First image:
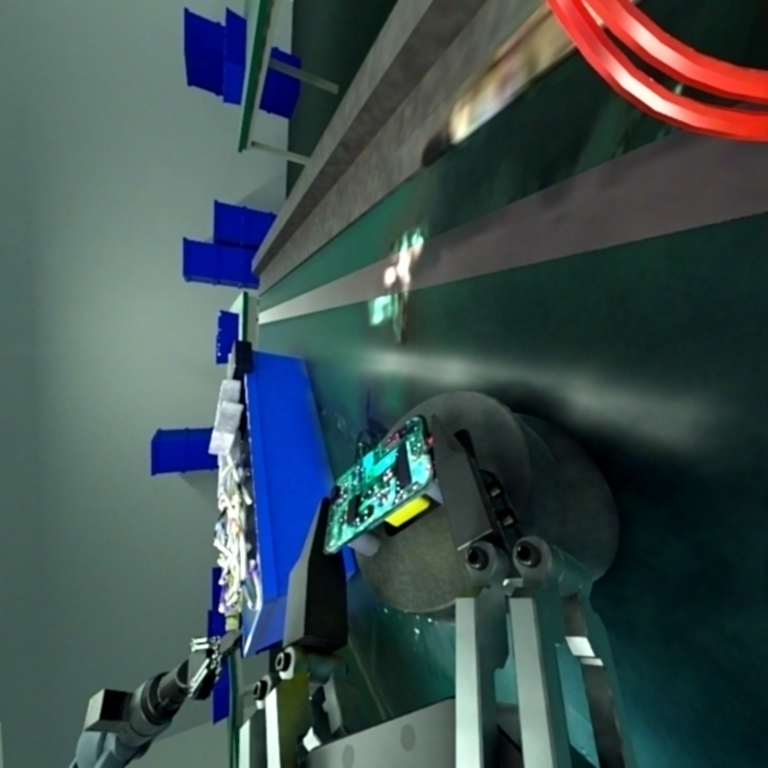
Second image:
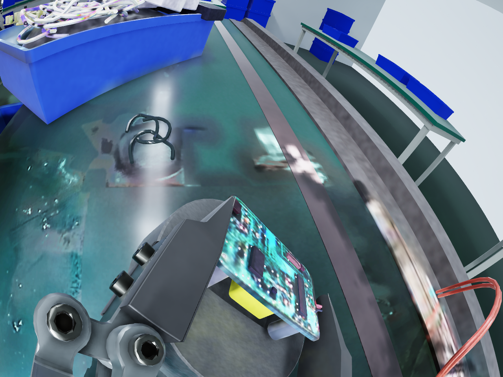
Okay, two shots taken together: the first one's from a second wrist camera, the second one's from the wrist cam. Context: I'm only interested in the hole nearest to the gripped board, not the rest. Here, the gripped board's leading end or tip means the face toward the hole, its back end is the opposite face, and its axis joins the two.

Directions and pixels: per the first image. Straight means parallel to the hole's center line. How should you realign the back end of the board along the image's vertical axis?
Tilt it down
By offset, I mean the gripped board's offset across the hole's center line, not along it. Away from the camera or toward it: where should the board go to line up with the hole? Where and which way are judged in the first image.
Away from it
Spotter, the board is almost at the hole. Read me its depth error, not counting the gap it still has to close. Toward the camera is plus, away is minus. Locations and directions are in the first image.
+2 mm
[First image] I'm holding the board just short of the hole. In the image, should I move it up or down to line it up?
up
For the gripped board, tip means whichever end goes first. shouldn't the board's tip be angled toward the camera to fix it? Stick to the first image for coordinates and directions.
no
